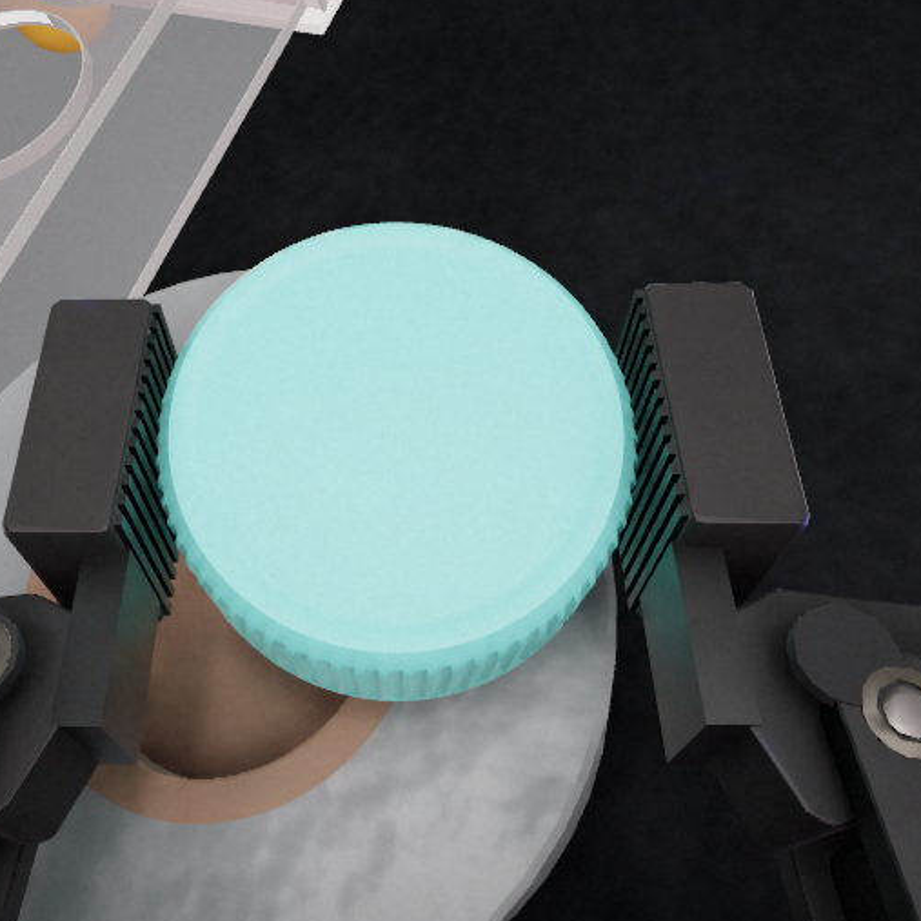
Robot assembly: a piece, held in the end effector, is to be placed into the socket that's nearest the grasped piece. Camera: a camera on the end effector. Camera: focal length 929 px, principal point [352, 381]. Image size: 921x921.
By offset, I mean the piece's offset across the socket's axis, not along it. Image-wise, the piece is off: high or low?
High

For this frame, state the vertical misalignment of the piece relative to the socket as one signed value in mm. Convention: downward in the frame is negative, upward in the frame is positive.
+3.5 mm

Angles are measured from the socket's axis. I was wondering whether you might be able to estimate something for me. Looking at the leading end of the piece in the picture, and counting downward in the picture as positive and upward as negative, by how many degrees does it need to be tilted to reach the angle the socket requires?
+4°

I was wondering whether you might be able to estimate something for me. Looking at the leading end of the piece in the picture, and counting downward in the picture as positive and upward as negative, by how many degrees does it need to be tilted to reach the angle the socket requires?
+4°

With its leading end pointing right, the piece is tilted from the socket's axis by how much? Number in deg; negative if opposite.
-10

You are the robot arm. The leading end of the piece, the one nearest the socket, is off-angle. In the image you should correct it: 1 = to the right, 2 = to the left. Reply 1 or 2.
1

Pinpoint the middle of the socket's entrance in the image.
[214, 590]

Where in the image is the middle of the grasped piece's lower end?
[394, 479]

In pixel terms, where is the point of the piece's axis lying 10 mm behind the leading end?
[393, 437]

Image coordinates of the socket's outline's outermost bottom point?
[202, 779]

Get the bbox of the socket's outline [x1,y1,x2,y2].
[54, 431, 384, 777]

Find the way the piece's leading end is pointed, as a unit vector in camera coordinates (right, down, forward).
[0.05, 0.39, 0.92]

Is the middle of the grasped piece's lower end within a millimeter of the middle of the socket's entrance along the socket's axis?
No

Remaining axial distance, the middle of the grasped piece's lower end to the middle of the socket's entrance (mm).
17.3 mm

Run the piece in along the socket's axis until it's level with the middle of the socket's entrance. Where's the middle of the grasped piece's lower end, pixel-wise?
[427, 542]

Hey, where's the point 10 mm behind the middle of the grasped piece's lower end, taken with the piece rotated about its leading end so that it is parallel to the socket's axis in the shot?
[369, 430]
